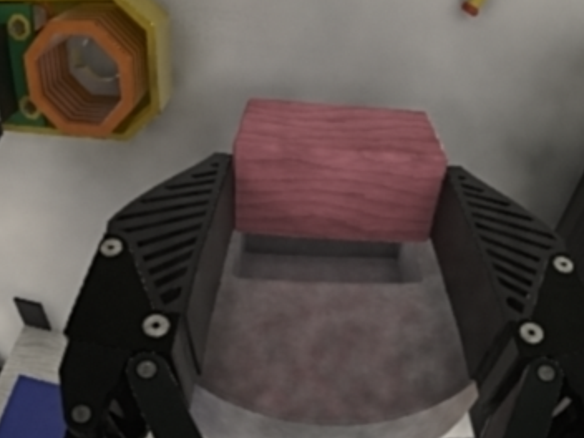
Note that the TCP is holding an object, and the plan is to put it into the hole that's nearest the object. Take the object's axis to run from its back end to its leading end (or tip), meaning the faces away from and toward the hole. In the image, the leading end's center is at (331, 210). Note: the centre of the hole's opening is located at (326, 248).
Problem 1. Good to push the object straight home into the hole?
Not yet. Turn the object 2° counterclockwise, as seen from its back end. Shift the object 3.9 mm closer to the camera. Then slide it straight in.
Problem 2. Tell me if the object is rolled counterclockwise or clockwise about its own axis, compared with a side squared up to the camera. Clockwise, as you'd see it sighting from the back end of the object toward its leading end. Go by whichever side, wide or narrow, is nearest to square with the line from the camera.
Counterclockwise
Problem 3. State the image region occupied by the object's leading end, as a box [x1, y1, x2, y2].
[233, 177, 428, 245]
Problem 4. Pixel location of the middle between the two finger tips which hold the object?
(335, 180)
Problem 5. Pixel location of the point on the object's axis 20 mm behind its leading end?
(336, 162)
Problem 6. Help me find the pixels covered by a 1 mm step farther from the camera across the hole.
1.8
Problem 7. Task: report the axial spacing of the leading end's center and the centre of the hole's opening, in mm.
14.4
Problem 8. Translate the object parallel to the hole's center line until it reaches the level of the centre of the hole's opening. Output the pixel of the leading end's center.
(327, 241)
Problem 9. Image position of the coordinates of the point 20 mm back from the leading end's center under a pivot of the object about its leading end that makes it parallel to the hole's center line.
(337, 162)
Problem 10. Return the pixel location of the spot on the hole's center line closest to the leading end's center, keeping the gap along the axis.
(330, 217)
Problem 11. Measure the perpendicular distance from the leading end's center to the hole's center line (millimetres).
3.9
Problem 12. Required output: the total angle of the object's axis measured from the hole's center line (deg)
1
